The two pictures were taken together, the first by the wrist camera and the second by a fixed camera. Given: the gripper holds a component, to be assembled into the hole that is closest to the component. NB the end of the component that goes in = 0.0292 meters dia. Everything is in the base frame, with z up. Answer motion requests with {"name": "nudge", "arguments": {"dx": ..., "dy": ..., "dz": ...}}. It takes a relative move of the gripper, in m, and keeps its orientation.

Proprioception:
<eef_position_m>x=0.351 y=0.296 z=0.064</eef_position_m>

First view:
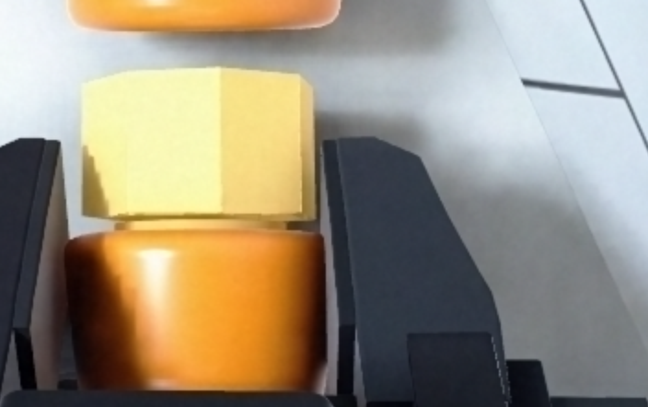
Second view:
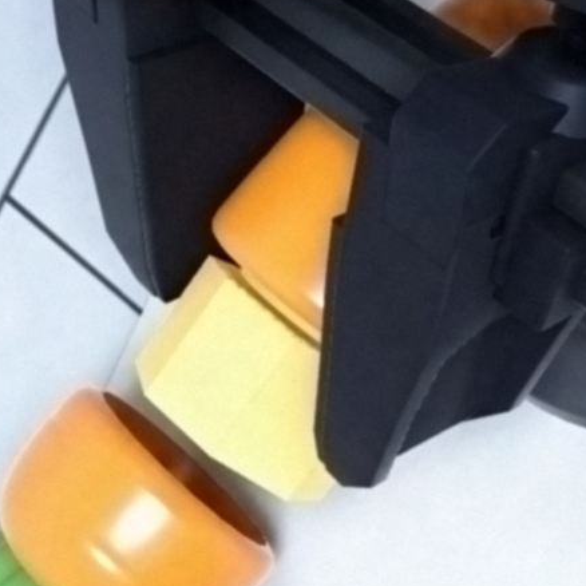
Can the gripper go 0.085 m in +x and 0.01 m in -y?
{"name": "nudge", "arguments": {"dx": 0.085, "dy": -0.010, "dz": 0.000}}
